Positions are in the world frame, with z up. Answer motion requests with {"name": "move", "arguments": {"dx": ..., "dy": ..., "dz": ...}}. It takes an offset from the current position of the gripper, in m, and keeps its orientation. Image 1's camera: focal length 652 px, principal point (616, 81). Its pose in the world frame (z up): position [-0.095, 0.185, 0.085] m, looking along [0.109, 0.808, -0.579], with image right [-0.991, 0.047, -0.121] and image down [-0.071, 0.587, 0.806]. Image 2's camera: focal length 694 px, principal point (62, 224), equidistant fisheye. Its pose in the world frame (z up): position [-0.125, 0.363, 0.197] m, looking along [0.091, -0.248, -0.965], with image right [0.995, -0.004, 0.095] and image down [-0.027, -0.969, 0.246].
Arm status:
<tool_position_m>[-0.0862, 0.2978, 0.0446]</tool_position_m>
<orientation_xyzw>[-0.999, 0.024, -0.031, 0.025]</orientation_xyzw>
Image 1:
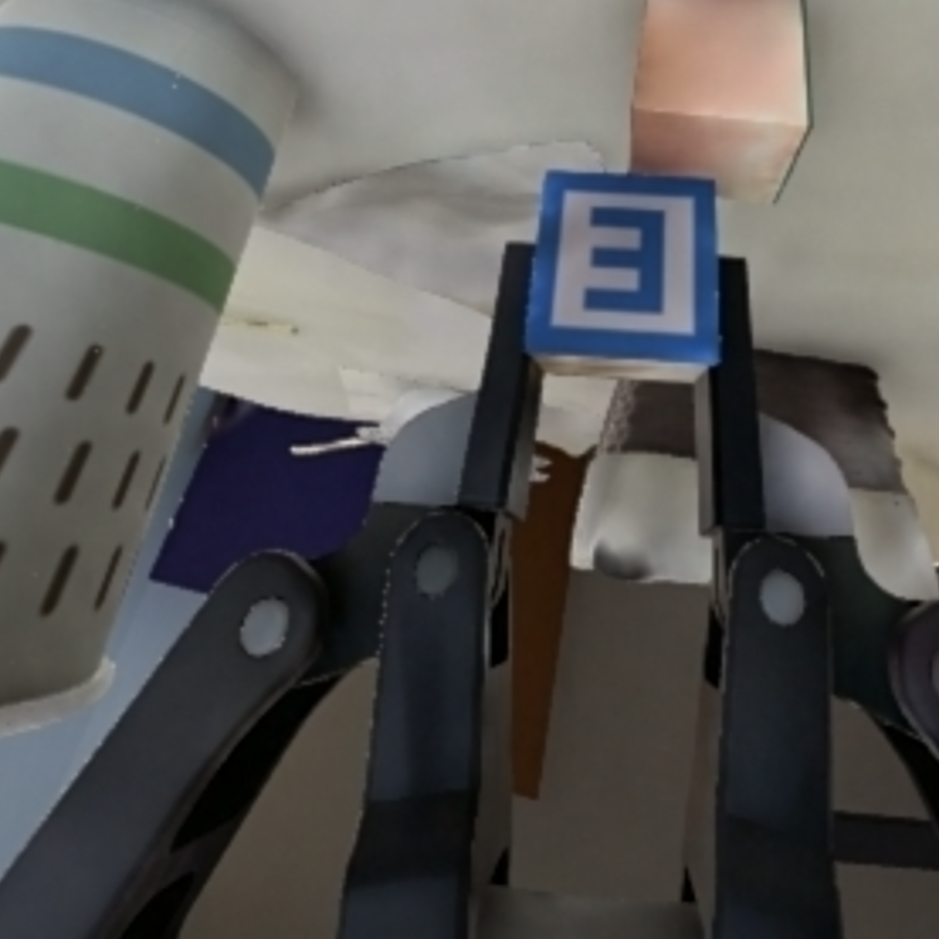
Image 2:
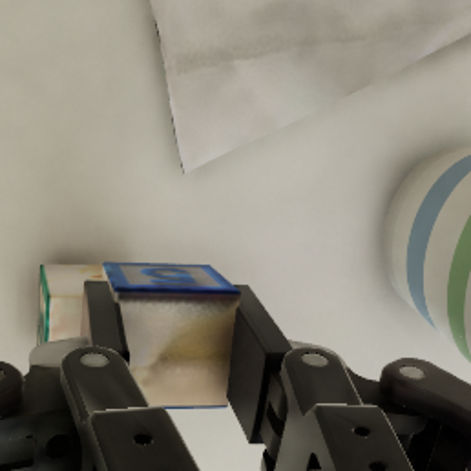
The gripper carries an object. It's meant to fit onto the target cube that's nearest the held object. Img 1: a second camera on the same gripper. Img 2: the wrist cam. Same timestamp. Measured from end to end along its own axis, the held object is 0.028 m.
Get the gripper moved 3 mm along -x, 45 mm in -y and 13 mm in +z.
{"name": "move", "arguments": {"dx": -0.0030, "dy": -0.0450, "dz": 0.0130}}
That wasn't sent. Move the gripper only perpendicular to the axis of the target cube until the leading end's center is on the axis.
{"name": "move", "arguments": {"dx": -0.0140, "dy": -0.0099, "dz": 0.0000}}
